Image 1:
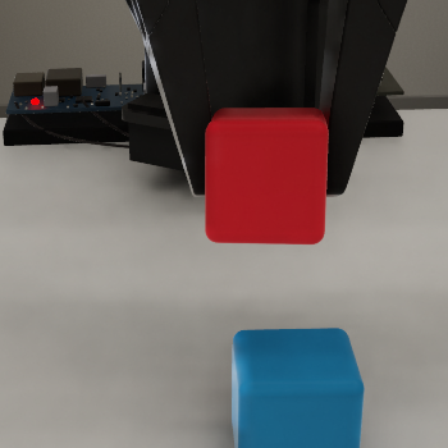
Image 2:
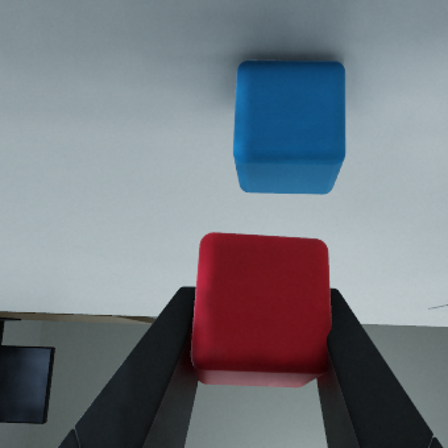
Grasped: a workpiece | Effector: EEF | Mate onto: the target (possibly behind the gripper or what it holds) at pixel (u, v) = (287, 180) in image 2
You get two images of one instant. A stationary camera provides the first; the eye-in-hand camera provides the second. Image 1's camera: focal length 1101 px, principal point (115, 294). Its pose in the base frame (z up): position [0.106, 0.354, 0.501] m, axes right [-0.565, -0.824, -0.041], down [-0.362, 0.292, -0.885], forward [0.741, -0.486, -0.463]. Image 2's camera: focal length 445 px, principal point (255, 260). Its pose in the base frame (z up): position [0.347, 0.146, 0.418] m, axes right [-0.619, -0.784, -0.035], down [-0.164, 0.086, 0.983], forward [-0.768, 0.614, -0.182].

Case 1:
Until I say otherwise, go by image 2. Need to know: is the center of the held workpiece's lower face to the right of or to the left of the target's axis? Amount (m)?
Left, 0.0060 m

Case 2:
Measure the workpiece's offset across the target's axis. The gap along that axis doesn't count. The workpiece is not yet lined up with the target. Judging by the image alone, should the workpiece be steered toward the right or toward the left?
Toward the right

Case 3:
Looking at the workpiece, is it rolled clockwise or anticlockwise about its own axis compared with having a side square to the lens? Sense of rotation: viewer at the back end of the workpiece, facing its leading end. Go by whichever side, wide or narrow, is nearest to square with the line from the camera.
Clockwise

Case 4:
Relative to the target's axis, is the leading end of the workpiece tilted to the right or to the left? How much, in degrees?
Left, 1°

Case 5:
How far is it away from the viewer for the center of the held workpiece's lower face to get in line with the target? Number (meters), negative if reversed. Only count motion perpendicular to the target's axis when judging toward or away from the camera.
+0.0137

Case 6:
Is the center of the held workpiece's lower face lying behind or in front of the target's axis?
In front

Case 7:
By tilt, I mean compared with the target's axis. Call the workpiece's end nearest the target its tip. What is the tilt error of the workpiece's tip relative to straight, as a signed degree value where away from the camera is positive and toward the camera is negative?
+12°

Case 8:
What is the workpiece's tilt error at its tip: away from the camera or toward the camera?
The tip is off by 12° away from the camera.

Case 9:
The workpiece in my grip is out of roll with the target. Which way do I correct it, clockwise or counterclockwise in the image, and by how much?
Counterclockwise, by 7°.

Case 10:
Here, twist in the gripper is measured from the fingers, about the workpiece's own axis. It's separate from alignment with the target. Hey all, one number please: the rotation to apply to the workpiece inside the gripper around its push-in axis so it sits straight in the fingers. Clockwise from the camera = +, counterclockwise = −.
-6°

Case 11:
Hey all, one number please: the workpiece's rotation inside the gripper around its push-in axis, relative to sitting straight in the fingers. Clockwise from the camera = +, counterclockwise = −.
6°
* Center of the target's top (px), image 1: (296, 353)
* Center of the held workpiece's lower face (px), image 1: (265, 232)
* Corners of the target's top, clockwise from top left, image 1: (234, 326), (345, 324), (364, 382), (242, 384)
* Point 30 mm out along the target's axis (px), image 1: (301, 228)
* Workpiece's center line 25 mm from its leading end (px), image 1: (267, 118)
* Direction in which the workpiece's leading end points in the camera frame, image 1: [0.02, 0.96, 0.28]
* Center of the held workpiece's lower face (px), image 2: (259, 256)
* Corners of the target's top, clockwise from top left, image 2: (234, 159), (344, 161), (330, 196), (241, 194)
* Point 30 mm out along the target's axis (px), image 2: (284, 296)
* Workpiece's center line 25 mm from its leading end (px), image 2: (256, 374)
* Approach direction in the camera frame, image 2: [0.03, -0.98, 0.18]
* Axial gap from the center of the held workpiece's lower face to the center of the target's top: 0.0229 m
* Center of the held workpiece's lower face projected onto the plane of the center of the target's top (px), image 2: (262, 157)
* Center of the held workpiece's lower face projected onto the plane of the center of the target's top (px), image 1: (263, 323)
